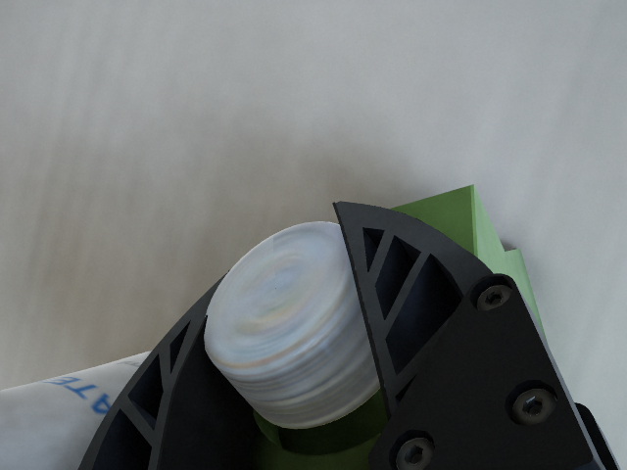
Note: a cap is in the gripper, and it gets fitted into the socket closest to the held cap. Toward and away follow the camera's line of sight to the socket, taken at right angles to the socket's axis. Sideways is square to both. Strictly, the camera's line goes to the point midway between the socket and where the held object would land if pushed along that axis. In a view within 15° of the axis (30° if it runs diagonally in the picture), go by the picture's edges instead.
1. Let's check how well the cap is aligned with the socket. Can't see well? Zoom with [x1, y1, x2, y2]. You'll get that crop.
[130, 90, 510, 470]
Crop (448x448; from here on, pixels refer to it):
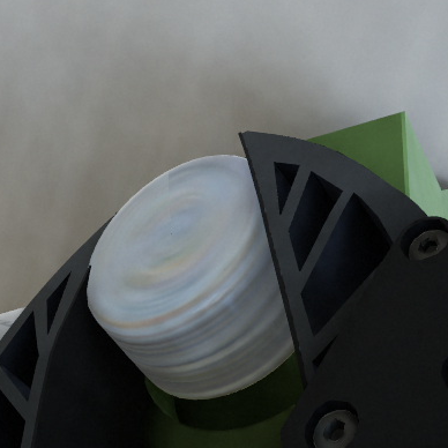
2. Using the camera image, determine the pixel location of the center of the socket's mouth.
(245, 320)
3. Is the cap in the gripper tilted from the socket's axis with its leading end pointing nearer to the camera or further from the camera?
nearer
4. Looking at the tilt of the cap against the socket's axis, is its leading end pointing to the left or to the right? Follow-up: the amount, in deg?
right, 4°
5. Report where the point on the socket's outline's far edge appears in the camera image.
(198, 259)
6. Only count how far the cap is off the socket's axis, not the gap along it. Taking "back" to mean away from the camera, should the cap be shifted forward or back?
forward
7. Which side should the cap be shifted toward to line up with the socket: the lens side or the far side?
the lens side
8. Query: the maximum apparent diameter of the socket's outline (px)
241 px
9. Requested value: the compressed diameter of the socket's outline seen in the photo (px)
172 px
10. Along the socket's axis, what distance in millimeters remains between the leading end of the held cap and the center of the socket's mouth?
3.3 mm
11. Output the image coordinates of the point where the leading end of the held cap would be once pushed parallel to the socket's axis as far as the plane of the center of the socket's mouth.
(240, 312)
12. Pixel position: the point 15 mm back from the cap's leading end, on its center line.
(189, 253)
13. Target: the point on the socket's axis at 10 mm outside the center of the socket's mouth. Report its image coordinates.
(221, 288)
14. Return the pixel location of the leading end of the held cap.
(233, 302)
